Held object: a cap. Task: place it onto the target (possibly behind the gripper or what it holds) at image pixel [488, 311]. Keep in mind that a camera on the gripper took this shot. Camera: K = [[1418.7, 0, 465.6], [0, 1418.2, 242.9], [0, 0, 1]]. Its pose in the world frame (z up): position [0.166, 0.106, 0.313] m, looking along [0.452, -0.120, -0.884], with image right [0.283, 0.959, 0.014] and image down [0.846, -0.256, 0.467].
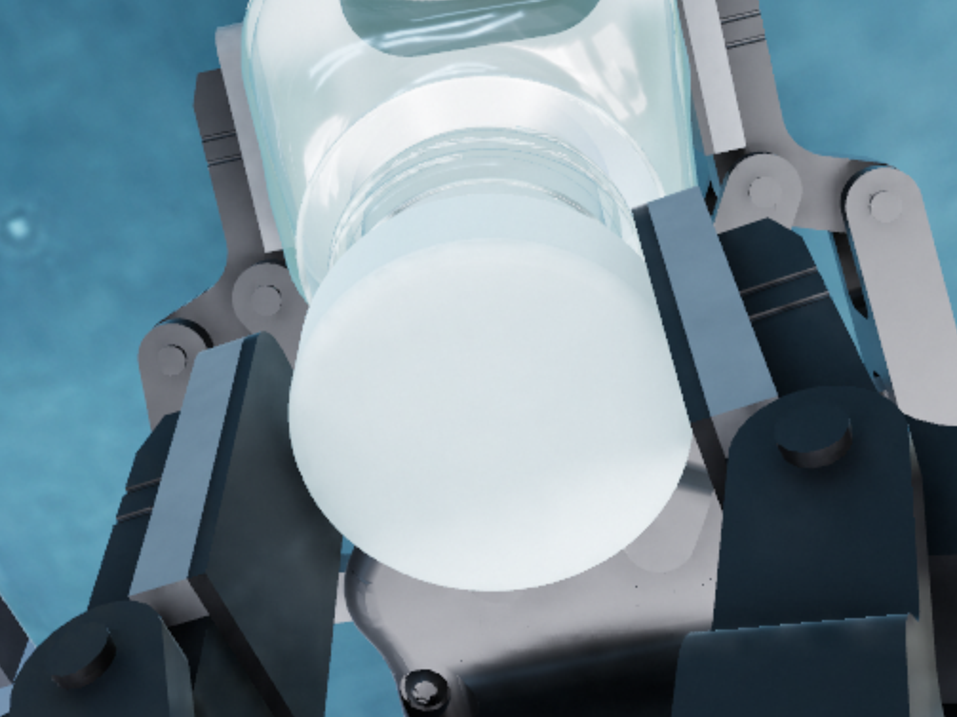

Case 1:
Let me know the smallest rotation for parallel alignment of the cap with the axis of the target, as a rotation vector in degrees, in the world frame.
[0, 4, 0]

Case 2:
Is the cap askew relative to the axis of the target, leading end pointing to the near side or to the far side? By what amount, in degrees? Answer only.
4 degrees to the far side

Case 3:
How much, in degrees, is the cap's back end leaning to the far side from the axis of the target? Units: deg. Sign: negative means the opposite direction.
-4

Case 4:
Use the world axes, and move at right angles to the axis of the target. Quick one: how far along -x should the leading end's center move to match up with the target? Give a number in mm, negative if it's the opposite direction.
0.2

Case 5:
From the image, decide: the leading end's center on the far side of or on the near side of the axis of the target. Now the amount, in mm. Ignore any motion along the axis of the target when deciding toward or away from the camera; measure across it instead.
0.2 mm to the far side

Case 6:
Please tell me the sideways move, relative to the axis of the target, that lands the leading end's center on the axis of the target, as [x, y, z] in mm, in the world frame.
[-0.2, 0.1, 0.0]
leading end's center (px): [490, 370]
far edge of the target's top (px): [494, 434]
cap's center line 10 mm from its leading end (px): [490, 421]
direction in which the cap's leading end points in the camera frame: [0.01, -0.41, 0.91]
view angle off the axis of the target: 31 degrees
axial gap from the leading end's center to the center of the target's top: 11.4 mm
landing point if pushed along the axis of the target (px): [487, 313]
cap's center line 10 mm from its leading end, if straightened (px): [493, 427]
